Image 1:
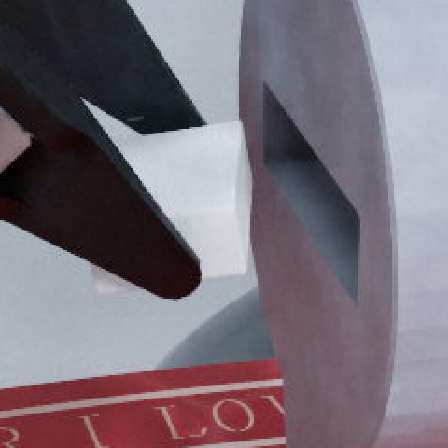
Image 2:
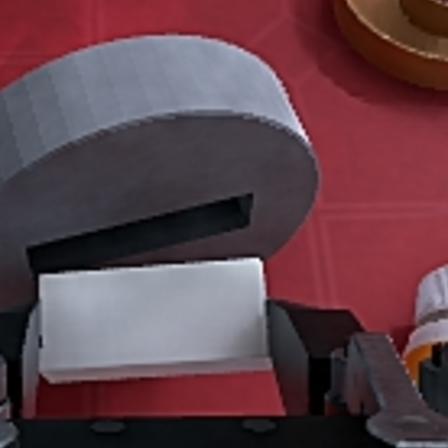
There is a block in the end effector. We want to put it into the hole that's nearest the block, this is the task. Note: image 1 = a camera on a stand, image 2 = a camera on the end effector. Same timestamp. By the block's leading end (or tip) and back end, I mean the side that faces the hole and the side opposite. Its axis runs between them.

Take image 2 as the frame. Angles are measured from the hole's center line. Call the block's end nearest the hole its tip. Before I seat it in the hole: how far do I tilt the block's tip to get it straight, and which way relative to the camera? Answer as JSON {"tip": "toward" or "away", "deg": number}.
{"tip": "away", "deg": 8.1}
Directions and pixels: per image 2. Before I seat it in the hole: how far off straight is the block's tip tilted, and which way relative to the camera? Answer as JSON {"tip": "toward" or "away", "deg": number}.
{"tip": "toward", "deg": 8.1}
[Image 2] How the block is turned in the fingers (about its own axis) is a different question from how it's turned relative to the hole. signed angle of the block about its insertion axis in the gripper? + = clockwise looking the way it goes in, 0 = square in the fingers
-10.2°
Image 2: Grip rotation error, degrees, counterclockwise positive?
+10.2°
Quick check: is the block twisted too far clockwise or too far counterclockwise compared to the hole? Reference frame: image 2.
counterclockwise
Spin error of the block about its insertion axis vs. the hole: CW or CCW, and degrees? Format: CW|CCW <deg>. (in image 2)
CCW 10.3
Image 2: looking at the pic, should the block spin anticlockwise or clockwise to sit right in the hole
clockwise
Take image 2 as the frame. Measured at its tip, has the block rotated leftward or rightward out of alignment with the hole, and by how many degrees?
Rightward, 15.8°
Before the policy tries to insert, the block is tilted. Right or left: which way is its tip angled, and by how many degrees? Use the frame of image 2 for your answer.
Right, 15.8 degrees
